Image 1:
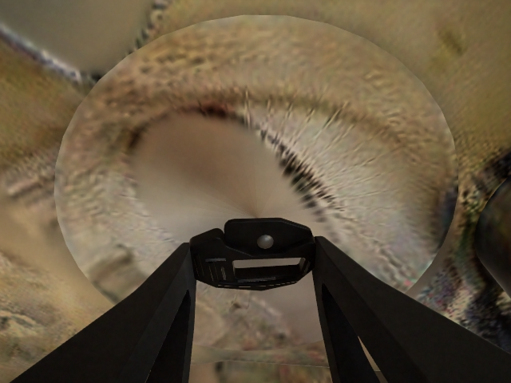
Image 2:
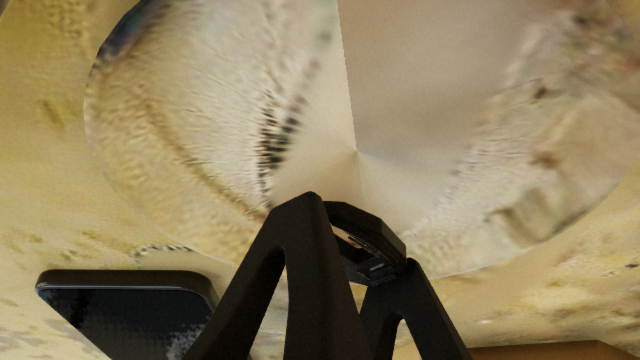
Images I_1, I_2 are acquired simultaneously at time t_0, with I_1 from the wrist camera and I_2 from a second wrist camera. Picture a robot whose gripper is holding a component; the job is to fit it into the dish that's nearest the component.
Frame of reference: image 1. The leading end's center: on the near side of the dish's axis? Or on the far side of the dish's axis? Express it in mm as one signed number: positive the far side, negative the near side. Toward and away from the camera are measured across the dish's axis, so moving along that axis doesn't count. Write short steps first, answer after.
Image 1: leading end at x=253, y=250, dish at x=256, y=230
Image 2: leading end at x=344, y=237, dish at x=360, y=170
Let g be the gap along the axis, d the offset away from image 1's camera, and s the offset to the right in image 1
s ≈ -1.5 mm
In image 1 it looks 6.2 mm out along the axis: 0.62 g + 0.78 d + 0.01 s = 6.2
In image 2 it looks 17.8 mm out along the axis: 0.8 g - 0.39 d - 0.46 s = 17.8
Solving: g = 18.2 mm, d = -6.5 mm
Final answer: -6.5

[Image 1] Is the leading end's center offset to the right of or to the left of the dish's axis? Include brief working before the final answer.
Leading end at x=253, y=250, dish at x=256, y=230
Gap along the axis ≈ 18.2 mm
Pushed straight in, it lands at x=251, y=217
Its miss has a component of 4.2 px left
Scale that way ≈ 2.72 px/mm
Offset = 4.2 / 2.72 = 1.5 mm
Final answer: left
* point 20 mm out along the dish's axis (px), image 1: x=259, y=269
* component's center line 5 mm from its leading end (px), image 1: x=254, y=261
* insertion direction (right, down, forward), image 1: [-0.05, -0.53, 0.85]
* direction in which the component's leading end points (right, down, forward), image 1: [-0.05, -0.54, 0.84]
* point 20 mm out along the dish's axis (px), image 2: x=359, y=233
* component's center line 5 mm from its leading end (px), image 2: x=343, y=253
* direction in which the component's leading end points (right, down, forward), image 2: [0.05, -0.80, 0.59]
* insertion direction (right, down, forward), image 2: [0.05, -0.81, 0.59]
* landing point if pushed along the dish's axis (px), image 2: x=346, y=182
